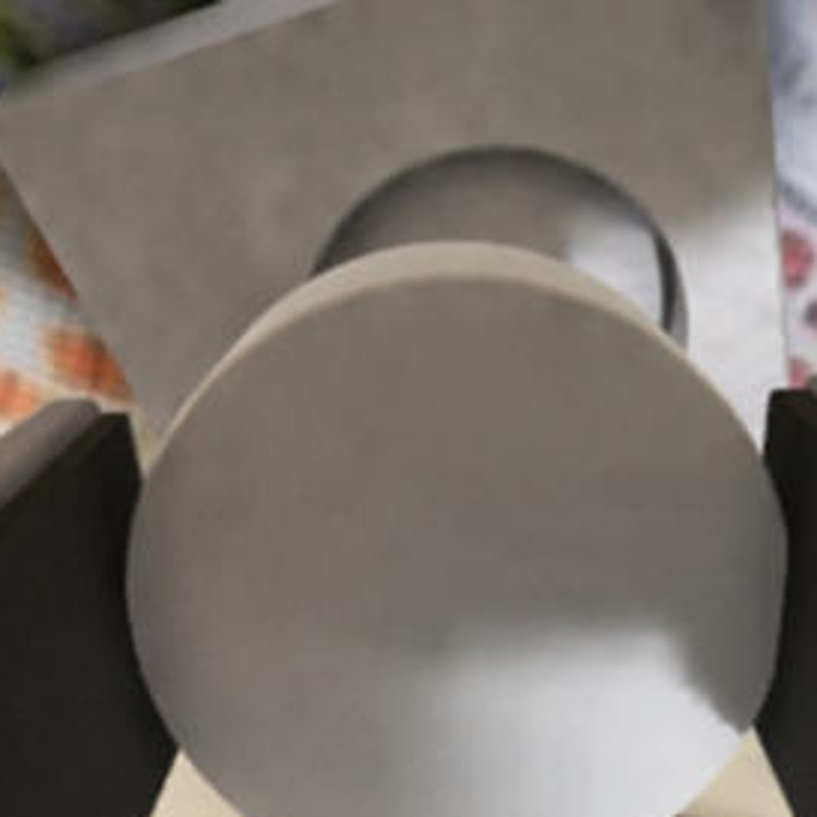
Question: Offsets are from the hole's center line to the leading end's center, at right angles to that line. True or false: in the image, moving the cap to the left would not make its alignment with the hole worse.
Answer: False

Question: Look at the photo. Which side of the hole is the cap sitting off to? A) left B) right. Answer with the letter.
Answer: A

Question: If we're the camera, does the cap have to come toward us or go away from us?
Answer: away from us

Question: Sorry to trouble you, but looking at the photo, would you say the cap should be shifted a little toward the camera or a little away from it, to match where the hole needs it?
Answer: away

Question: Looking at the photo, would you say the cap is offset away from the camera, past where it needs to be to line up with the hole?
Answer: No

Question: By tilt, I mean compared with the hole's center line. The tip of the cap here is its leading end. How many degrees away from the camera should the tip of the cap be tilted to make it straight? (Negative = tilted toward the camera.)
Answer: -17.2°
